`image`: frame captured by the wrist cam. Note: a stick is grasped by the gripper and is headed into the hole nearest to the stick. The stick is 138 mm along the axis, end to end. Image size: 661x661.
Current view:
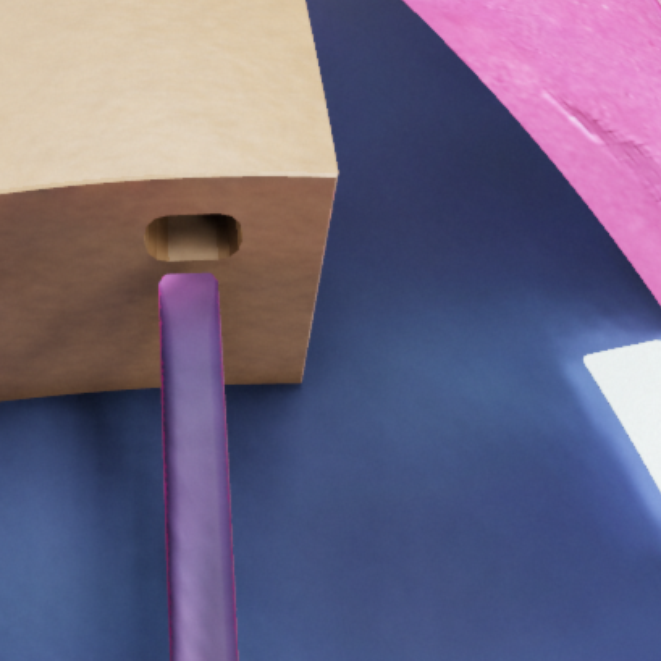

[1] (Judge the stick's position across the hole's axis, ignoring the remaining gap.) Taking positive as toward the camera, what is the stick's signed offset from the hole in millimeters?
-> -1.8 mm

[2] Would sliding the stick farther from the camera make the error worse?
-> Yes

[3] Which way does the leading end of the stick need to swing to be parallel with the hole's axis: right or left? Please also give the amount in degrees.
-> 0°

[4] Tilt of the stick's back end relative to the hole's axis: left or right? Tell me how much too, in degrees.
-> 0°

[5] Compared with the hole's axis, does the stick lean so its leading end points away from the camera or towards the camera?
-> Towards

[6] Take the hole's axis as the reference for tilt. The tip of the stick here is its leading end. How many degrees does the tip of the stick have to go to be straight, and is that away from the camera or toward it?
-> 2°, away from the camera
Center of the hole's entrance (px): (193, 238)
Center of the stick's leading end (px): (188, 275)
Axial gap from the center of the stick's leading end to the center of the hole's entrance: 5.1 mm
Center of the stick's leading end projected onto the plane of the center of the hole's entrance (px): (186, 247)
